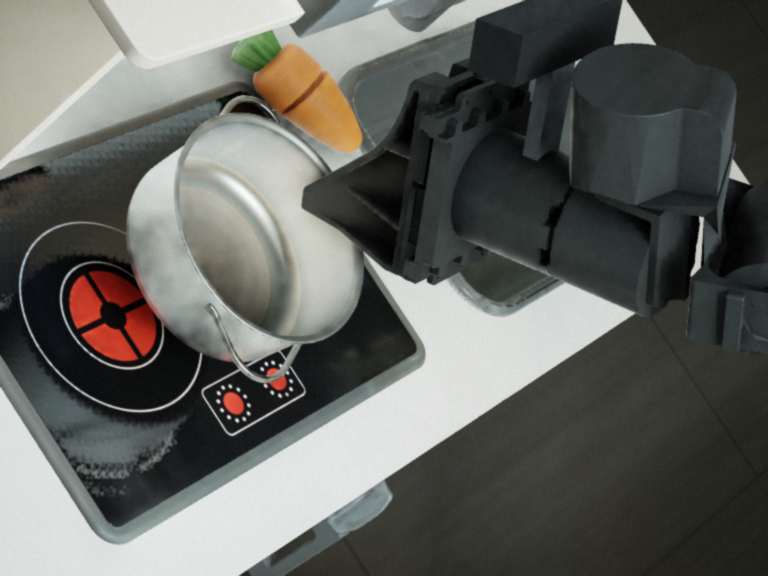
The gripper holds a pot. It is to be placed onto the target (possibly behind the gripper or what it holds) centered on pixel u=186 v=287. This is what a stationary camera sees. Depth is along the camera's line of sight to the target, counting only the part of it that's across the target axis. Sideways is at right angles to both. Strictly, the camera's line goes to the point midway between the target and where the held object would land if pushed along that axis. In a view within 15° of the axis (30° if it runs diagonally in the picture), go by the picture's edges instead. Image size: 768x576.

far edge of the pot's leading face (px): [257, 221]
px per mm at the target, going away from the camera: 1.3
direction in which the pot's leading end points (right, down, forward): [-0.68, 0.34, 0.65]
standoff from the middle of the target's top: 38.3 mm
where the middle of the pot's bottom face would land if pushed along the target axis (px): [164, 298]
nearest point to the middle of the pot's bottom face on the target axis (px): [228, 252]

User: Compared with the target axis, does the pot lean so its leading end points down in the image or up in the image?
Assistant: up

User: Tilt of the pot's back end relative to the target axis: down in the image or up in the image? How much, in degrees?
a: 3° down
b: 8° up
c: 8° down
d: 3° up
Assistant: c

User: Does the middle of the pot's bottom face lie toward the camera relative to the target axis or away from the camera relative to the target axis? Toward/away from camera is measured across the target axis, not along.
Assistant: toward

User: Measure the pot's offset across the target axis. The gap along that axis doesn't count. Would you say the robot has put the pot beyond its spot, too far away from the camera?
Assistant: No
